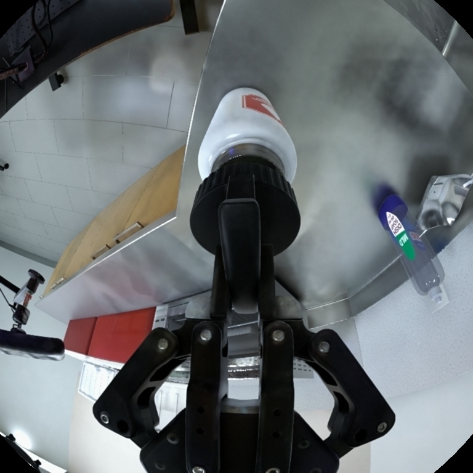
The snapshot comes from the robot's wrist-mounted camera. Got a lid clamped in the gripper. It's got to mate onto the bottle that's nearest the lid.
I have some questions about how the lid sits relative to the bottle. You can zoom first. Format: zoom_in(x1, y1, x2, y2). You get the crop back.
zoom_in(90, 100, 360, 370)
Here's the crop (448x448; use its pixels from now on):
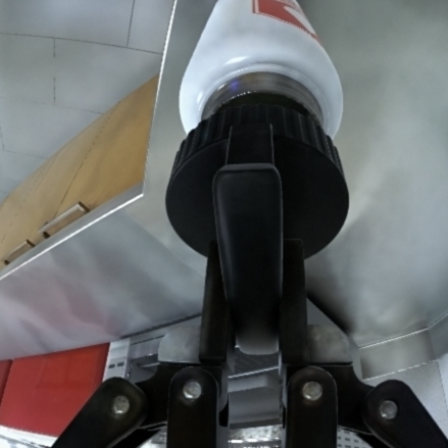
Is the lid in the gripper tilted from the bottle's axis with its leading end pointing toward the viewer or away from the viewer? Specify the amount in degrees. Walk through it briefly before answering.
Leading end at [257, 178]
50 mm back along its center line: [257, 279]
If it were straight, that would be at [258, 281]
The difference has a component of 1.8 px toward the viewer
At about 1.76 px/mm, that's 1.8 / 1.76 = 1.0 mm
Its back end leans asin(1.0 / 50) = 1° that way, so its leading end points away from the viewer
=> 1° away
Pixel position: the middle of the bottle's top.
[262, 145]
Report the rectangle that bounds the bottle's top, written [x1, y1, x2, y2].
[202, 90, 325, 191]
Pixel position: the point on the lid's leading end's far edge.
[259, 235]
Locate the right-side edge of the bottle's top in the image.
[324, 145]
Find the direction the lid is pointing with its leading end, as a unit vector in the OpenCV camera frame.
[0.03, -0.72, 0.69]
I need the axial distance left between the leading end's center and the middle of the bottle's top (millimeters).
23.6
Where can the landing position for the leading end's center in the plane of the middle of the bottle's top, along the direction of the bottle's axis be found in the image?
[257, 146]
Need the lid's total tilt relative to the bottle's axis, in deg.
1
